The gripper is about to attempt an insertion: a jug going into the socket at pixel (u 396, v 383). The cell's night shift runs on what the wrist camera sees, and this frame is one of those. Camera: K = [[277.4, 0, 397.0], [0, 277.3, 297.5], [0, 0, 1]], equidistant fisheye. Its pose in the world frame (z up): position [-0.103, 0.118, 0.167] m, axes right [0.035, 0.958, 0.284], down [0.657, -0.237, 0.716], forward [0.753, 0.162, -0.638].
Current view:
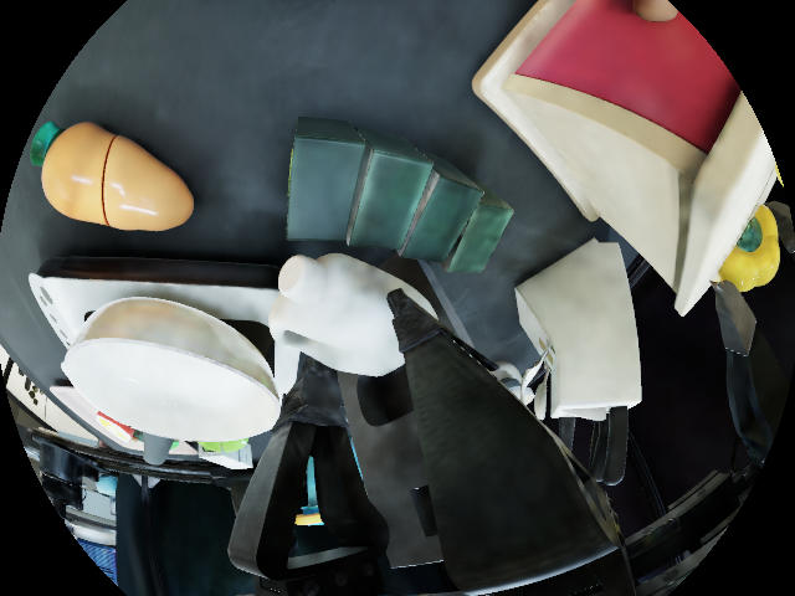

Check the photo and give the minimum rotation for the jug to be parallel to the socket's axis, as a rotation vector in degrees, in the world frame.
[6, -9, 1]

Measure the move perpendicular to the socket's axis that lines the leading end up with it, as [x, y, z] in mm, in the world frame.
[5.4, -8.3, 19.1]

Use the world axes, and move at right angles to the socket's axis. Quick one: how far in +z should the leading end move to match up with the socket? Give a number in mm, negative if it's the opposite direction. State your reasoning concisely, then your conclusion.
Move down in the image ≈ 19.9 mm, along [0.42, -0.64, 0.65]
Move away from the camera ≈ -8.2 mm, along [0.35, -0.54, -0.76]
z: 19.9 × 0.65 + -8.2 × -0.76 = 19.2 mm
Final answer: 19.2

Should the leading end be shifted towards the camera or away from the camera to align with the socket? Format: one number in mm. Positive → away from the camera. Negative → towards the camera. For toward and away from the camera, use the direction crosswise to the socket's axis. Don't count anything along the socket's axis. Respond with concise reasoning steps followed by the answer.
Leading end at (397, 336), socket at (396, 383)
Gap along the axis ≈ 3.4 mm
Pushed straight in, it lands at (401, 338)
Its miss has a component of 14.4 px away from the camera
Scale that way ≈ 1.75 px/mm
Offset = 14.4 / 1.75 = 8.2 mm
Final answer: -8.2

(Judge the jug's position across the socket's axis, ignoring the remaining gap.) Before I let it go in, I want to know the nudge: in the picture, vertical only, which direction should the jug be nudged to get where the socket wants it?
Down

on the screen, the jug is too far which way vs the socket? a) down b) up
b

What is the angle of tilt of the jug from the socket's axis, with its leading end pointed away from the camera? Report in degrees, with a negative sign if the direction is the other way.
9

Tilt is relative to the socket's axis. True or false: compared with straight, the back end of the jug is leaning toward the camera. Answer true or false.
true

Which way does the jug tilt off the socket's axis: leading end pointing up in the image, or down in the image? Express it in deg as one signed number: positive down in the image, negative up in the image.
-6

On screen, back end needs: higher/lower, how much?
Higher, 6°
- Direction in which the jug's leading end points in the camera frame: [0.48, 0.29, 0.83]
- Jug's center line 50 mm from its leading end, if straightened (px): (315, 287)
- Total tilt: 10 degrees
